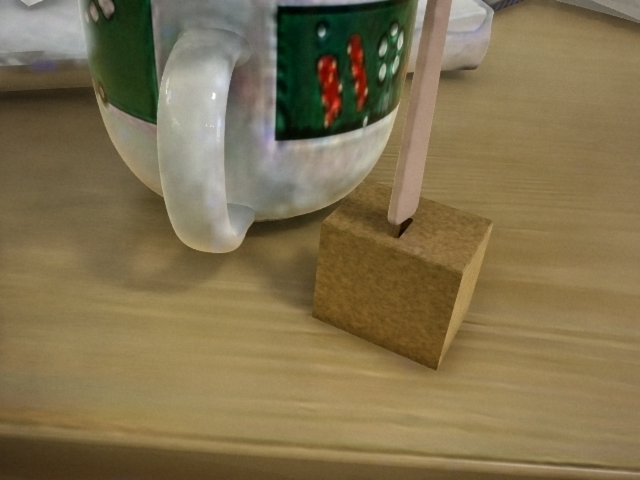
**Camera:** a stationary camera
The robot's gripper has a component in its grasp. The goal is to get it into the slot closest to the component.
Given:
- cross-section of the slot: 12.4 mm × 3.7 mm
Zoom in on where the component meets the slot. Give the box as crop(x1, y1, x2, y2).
crop(330, 110, 520, 300)
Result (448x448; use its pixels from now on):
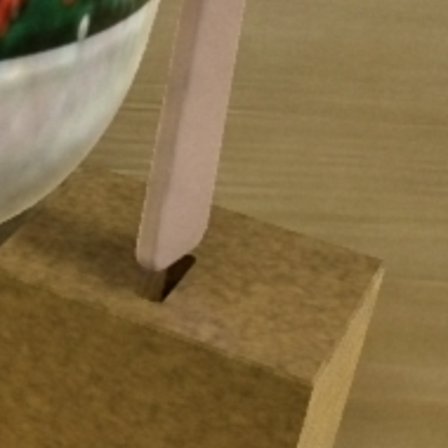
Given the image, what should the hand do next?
Turn the component 11.9 deg counterclockwise, as seen from its upper end. Then push it straight in.
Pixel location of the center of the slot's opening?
(166, 275)
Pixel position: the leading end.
(168, 257)
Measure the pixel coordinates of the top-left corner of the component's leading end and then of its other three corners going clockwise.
(132, 269), (183, 235), (204, 244), (153, 279)
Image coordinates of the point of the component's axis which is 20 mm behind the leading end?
(195, 106)
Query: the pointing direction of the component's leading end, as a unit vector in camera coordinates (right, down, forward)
[-0.07, 0.81, 0.58]
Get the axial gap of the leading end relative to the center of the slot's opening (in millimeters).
2.7
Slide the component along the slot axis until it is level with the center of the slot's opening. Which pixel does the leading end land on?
(165, 275)
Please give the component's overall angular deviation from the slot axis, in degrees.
1.2
